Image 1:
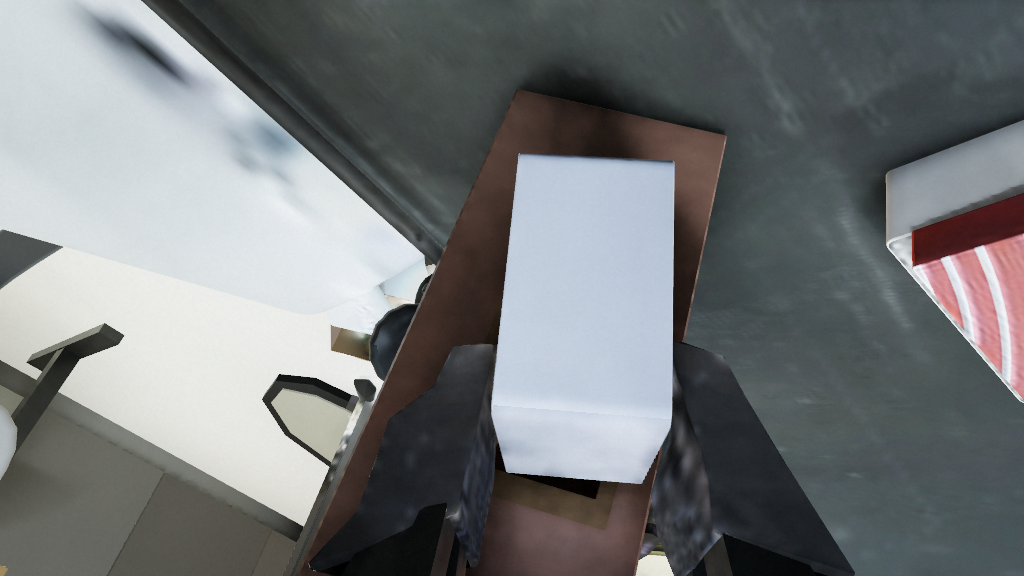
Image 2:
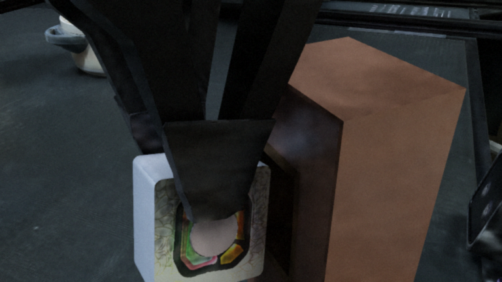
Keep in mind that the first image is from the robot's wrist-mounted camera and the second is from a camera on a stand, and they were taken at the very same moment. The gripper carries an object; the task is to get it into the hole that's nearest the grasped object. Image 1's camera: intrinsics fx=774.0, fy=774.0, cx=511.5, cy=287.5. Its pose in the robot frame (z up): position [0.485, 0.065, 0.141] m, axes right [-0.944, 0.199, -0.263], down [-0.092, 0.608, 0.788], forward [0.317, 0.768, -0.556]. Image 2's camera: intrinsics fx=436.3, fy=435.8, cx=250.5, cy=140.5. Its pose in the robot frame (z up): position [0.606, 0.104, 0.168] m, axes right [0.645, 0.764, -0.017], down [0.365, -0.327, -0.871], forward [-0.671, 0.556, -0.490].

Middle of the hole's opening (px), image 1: (558,375)
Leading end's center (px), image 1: (580,368)
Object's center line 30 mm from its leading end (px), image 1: (586,295)
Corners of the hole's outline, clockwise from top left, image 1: (525,272), (647,303), (598,500), (457,457)
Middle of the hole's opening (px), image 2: (272,211)
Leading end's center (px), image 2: (250,208)
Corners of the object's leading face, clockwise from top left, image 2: (238,145), (271,165), (262,274), (233,244)
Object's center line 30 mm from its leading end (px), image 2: (165,224)
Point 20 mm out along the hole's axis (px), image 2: (219,229)
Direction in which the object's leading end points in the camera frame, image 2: [0.87, -0.09, 0.49]
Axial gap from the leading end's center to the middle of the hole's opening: 7 mm
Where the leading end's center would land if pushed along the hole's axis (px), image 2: (267,202)
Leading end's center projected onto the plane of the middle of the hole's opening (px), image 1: (576,386)
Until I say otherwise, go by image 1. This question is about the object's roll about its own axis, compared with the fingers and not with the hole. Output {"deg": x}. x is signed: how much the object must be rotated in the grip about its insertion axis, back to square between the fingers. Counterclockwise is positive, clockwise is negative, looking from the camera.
{"deg": 3}
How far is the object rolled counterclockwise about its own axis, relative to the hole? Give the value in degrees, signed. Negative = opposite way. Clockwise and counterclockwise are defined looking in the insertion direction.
11
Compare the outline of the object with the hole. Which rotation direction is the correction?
Clockwise
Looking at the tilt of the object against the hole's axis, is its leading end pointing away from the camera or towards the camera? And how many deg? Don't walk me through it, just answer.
Away, 10°
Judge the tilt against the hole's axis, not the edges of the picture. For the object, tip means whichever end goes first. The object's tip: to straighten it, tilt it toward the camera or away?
Toward, by 10°.
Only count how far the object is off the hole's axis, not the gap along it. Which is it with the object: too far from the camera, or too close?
Too close to the camera, 1 mm.
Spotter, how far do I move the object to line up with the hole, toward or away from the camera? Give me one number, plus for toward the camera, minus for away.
-1 mm
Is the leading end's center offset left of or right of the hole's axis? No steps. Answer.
Right
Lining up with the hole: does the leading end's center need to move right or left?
Left
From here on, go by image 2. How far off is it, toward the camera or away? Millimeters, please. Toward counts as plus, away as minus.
-2 mm
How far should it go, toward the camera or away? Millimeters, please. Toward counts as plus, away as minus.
+2 mm
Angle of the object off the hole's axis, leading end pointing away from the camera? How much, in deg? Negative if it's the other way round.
8
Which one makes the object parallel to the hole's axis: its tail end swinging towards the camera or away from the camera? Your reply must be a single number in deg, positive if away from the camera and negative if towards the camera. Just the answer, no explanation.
8
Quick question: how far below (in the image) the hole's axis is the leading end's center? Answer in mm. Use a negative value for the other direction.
-3
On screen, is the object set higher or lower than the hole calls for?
higher
